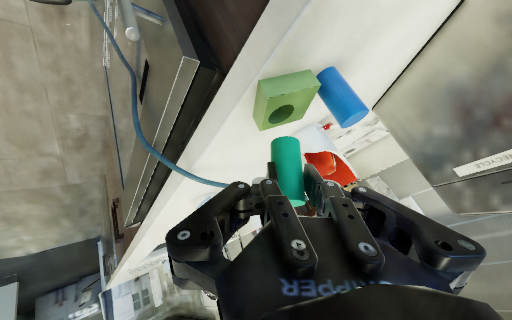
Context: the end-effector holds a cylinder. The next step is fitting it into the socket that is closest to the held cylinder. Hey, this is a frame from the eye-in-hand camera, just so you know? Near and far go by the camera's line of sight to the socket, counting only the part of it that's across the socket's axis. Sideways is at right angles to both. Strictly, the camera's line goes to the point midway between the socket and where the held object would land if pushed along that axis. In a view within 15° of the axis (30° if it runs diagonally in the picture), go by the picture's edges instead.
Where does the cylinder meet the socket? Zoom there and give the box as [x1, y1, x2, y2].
[210, 80, 340, 210]
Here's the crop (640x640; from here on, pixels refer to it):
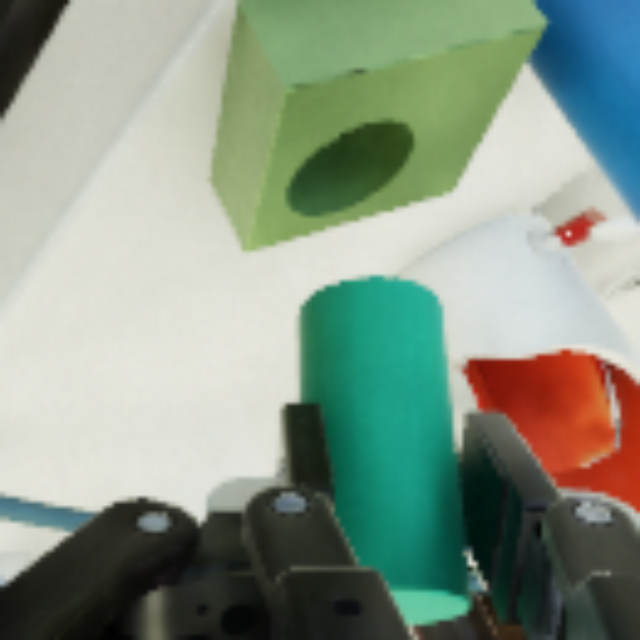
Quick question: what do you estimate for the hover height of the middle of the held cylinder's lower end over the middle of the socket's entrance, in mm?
32.0 mm
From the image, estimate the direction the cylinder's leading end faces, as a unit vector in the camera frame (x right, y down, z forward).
[0.02, -0.90, 0.43]
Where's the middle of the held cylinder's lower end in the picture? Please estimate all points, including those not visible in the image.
(368, 313)
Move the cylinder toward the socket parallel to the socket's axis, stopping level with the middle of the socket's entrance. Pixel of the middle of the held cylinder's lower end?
(304, 192)
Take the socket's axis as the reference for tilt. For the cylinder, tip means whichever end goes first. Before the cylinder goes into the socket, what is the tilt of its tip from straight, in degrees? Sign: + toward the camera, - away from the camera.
-13°
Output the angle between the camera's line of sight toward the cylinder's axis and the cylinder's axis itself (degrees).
60 degrees
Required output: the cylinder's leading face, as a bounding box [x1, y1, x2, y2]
[296, 274, 442, 348]
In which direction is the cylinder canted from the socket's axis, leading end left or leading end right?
Right
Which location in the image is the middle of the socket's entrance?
(350, 171)
